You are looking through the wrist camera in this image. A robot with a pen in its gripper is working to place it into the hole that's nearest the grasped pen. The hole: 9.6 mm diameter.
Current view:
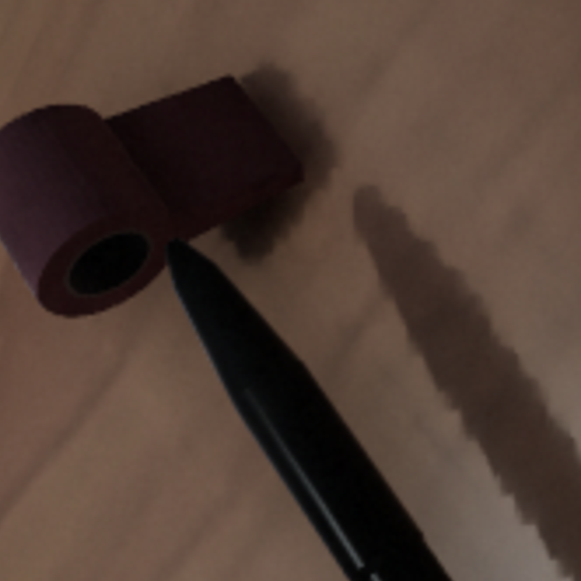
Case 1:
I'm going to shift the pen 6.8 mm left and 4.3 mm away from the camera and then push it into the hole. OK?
Not yet. Swing the pen's rear end 4.6° towards the camera, pivoting on its leading end. Then make that move, and guide it straight in.
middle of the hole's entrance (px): (109, 264)
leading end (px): (171, 242)
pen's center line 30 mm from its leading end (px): (325, 465)
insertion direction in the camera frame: [-0.57, -0.69, 0.44]
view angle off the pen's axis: 62.0°
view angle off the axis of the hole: 56.8°
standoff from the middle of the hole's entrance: 4.8 mm
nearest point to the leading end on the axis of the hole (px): (130, 295)
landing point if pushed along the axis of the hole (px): (150, 211)
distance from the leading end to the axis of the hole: 8.0 mm
